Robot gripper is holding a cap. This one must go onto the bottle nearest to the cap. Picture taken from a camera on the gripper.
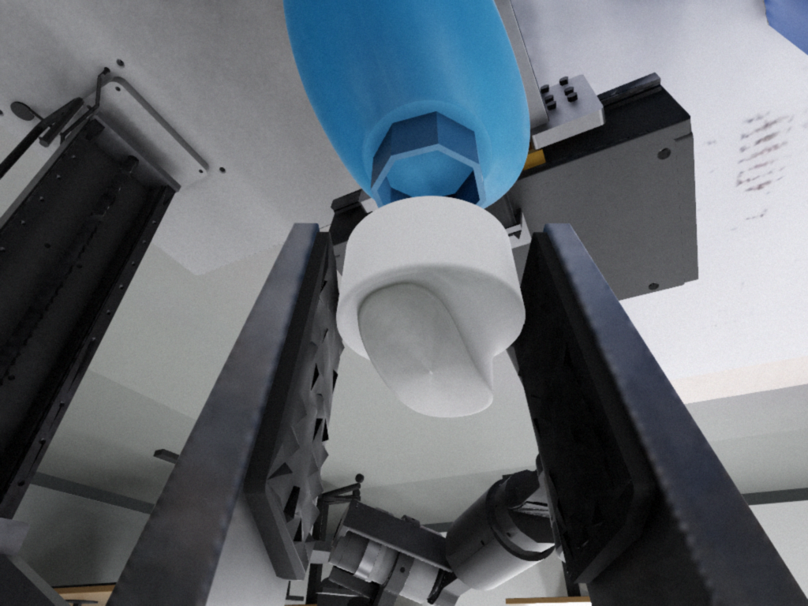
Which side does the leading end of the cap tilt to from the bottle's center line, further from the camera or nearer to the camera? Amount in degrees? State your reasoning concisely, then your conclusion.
Leading end at (427, 259)
20 mm back along its center line: (430, 349)
If it were straight, that would be at (430, 348)
The difference has a component of 1.8 px further from the camera
At about 3.18 px/mm, that's 1.8 / 3.18 = 0.6 mm
Its tail end leans asin(0.6 / 20) = 2° that way, so its leading end points nearer to the camera
Answer: nearer, 2 degrees

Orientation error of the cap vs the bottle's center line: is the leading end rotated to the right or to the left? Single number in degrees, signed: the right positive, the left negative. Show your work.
Leading end at (427, 259)
20 mm back along its center line: (430, 349)
If it were straight, that would be at (430, 348)
The difference has a component of 0.2 px to the right
At about 6.03 px/mm, that's 0.2 / 6.03 = 0.0 mm
Its tail end leans asin(0.0 / 20) = 0° that way
Answer: 0

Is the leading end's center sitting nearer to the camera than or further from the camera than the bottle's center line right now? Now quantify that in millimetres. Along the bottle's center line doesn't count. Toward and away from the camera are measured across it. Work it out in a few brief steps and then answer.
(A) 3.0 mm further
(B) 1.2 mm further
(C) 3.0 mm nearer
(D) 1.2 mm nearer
Leading end at (427, 259), bottle at (428, 195)
Gap along the axis ≈ 22.8 mm
Pushed straight on, it lands at (425, 184)
Its miss has a component of 10.6 px nearer to the camera
Scale that way ≈ 3.57 px/mm
Offset = 10.6 / 3.57 = 3.0 mm
Answer: C
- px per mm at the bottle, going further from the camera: 3.5
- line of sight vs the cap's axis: 49 degrees
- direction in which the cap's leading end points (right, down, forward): [0.01, -0.81, 0.59]
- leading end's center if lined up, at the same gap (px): (431, 269)
